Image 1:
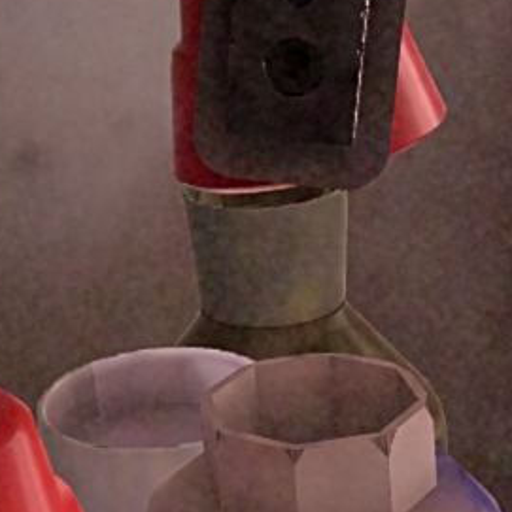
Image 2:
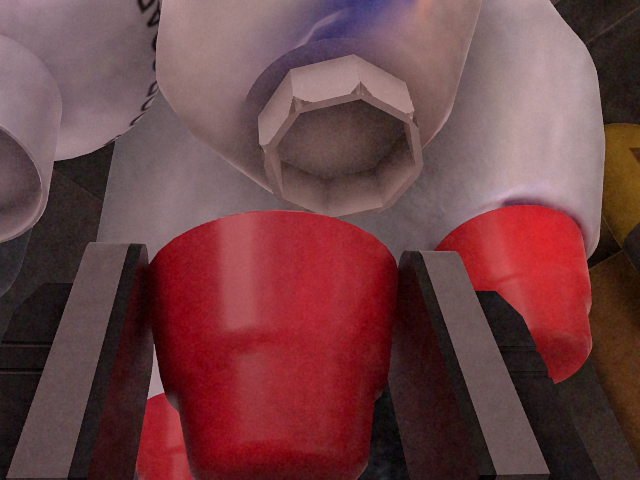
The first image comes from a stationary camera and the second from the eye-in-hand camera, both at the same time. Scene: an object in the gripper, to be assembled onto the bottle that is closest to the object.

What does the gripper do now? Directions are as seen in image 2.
Tilt the object's rear end 2.2° right and 9.4° towards the camera, pivoting on its leading end. Move the object 13 mm right and 3 mm away from the camera. Then slide it straight on.
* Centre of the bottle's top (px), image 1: (313, 397)
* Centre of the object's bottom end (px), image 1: (310, 146)
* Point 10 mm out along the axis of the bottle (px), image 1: (308, 321)
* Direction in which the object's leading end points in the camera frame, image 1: [0.25, 0.94, 0.22]
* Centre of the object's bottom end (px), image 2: (273, 283)
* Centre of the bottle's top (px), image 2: (344, 163)
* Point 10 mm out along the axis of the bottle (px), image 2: (351, 201)
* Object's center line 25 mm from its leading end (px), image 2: (279, 460)
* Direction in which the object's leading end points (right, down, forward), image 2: [-0.07, -0.81, 0.59]
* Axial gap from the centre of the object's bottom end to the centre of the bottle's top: 28 mm
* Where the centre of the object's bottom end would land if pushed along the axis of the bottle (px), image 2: (265, 159)
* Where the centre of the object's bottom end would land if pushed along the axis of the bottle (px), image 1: (324, 353)
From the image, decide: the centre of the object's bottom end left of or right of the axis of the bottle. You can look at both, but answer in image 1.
Right
